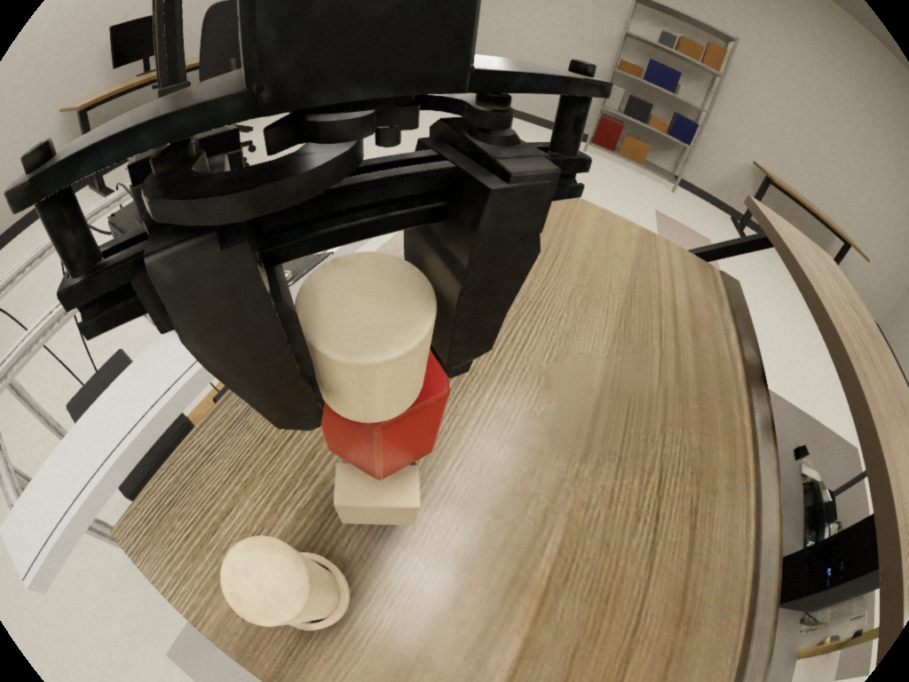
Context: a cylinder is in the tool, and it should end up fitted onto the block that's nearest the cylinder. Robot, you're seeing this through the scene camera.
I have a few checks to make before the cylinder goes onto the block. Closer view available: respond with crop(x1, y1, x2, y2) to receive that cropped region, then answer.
crop(210, 190, 540, 520)
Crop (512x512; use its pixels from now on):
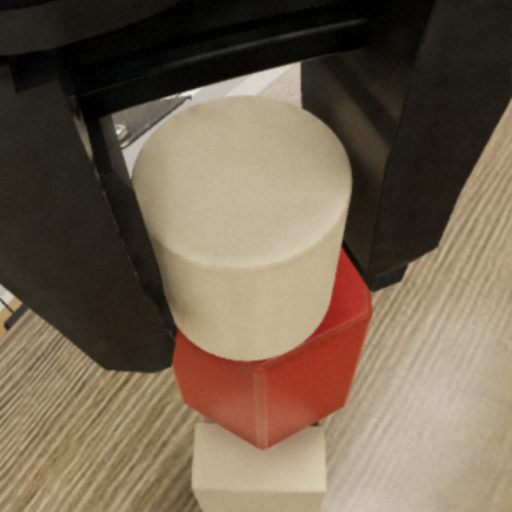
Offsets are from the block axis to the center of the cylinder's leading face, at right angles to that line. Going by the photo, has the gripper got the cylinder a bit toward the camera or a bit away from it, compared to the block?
A bit toward the camera, 7 mm.
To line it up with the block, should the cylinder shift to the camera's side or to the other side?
the other side
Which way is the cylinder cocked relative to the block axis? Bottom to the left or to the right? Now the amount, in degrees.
right, 1°
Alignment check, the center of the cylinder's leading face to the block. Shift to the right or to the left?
right
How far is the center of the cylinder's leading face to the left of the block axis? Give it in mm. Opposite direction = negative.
3
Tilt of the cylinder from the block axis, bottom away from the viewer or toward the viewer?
away
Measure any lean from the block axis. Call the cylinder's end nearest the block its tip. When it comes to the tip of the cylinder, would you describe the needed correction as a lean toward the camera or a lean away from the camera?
Toward
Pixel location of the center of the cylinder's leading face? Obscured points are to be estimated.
(248, 283)
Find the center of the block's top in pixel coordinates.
(263, 260)
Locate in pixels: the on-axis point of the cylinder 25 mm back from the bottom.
(241, 193)
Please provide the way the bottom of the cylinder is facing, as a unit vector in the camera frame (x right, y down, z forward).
[-0.16, 0.55, 0.82]
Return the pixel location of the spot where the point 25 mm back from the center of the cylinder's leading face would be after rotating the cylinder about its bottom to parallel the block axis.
(246, 175)
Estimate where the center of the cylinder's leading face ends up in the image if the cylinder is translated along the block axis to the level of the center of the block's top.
(248, 293)
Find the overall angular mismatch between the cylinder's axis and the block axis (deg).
8°
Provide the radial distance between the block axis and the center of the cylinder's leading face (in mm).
8 mm
